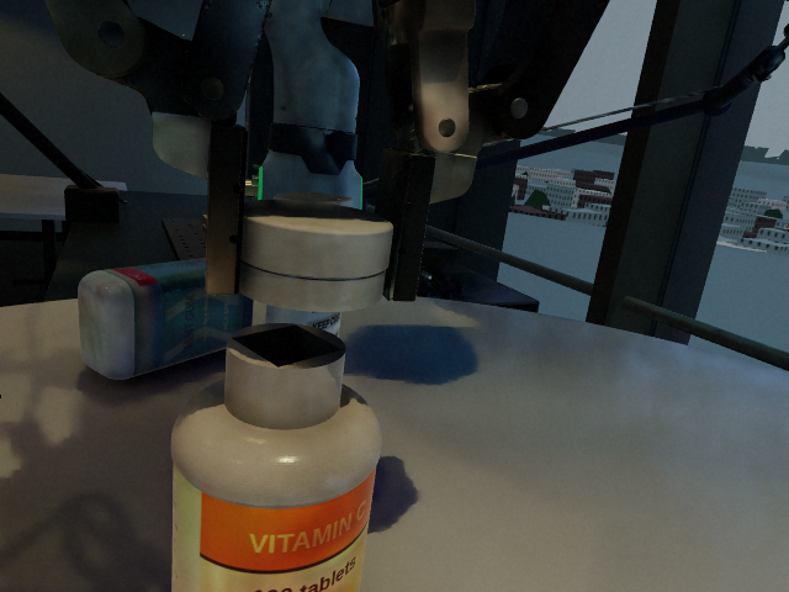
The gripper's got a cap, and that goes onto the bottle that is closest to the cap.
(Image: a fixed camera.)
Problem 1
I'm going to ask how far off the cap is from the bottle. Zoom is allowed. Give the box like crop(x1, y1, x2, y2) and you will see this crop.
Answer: crop(120, 140, 430, 450)
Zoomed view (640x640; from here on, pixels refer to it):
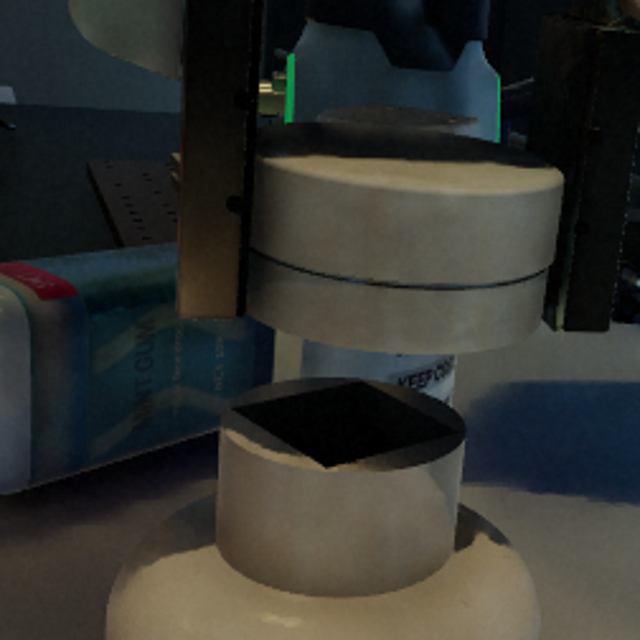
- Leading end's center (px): x=391, y=300
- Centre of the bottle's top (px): x=346, y=420
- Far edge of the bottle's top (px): x=351, y=377
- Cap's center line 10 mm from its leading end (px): x=398, y=223
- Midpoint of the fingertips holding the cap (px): x=390, y=310
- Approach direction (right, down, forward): [-0.13, 0.95, 0.29]
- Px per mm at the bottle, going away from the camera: 3.0
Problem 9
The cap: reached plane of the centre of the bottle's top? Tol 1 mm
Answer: No
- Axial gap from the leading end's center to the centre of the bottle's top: 1.62 cm
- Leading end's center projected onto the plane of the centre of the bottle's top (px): x=381, y=419
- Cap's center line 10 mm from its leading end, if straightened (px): x=398, y=223
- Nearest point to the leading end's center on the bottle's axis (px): x=355, y=299
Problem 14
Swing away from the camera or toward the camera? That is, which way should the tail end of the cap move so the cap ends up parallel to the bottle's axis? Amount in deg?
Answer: 1° away
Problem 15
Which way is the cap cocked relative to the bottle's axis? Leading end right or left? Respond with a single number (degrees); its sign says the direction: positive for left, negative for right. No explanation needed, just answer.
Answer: 0
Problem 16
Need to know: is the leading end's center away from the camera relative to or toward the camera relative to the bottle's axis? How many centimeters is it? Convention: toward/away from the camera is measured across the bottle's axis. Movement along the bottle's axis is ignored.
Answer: 0.10 cm away
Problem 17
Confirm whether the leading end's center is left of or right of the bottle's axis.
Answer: Right
